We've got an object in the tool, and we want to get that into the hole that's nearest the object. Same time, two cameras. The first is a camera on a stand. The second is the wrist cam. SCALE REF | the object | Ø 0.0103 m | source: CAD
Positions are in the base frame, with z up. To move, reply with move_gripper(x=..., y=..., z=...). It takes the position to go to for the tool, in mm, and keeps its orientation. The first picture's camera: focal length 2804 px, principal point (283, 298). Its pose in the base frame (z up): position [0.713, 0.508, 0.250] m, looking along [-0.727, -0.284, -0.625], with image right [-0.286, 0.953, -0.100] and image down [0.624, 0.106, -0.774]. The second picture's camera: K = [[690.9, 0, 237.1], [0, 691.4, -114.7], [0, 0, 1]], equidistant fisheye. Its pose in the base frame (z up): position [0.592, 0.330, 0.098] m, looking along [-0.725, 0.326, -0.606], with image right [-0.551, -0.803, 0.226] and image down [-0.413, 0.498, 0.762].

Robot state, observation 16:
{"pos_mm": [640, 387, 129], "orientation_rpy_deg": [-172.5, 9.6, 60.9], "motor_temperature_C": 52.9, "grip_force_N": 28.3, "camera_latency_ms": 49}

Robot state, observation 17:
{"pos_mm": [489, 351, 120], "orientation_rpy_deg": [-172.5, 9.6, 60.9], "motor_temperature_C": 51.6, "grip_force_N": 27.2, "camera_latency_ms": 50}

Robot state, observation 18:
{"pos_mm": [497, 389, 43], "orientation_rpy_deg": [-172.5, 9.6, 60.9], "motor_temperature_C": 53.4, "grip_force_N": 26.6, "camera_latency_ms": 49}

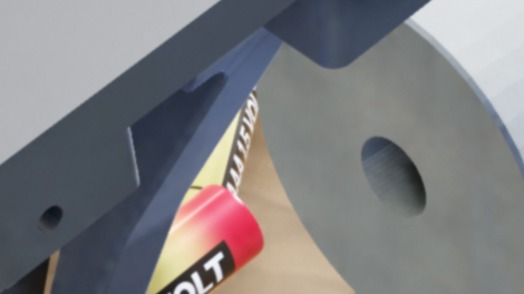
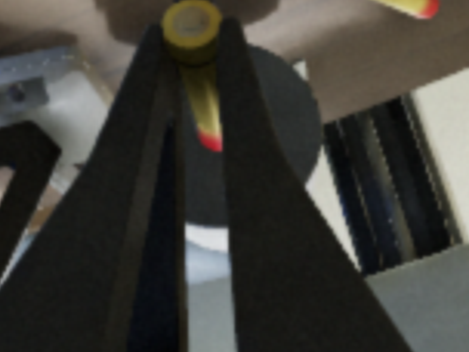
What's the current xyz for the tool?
[497, 389, 43]

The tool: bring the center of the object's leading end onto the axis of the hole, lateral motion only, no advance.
move_gripper(x=497, y=389, z=35)

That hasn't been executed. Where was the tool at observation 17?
[489, 351, 120]
